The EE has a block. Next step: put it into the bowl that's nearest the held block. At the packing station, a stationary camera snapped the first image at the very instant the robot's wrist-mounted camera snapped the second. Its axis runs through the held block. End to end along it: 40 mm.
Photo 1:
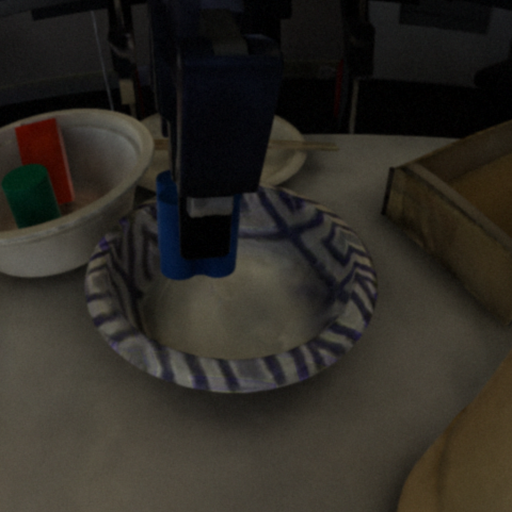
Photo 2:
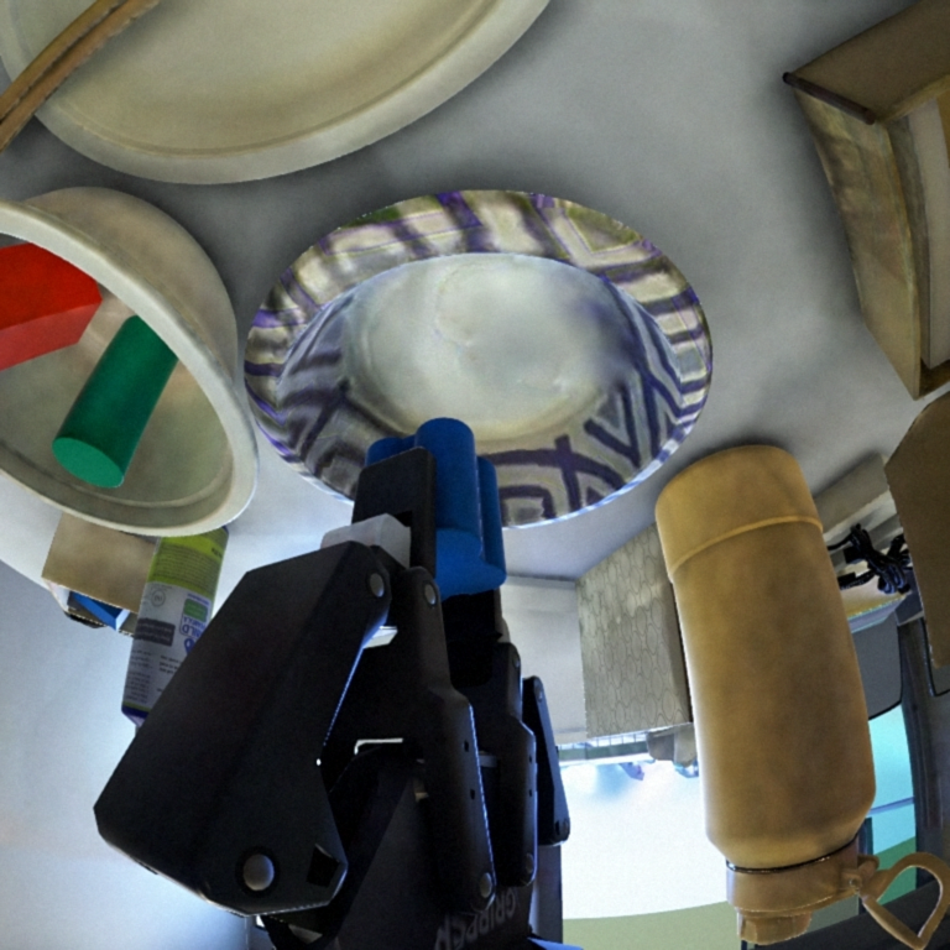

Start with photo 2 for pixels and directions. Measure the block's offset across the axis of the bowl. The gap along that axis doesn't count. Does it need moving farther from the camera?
No.
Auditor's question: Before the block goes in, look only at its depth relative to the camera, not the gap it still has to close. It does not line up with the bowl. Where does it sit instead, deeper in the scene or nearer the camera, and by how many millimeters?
Deeper in the scene, 10 mm
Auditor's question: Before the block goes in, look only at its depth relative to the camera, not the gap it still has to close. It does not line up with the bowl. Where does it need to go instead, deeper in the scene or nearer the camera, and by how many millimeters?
Nearer the camera, 10 mm
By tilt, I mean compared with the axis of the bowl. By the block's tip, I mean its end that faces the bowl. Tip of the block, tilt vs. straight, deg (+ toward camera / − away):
-8°
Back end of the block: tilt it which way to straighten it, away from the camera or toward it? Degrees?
Away from the camera, 8°
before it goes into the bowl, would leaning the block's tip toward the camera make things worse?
no
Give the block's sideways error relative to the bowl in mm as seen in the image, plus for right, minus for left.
-15 mm
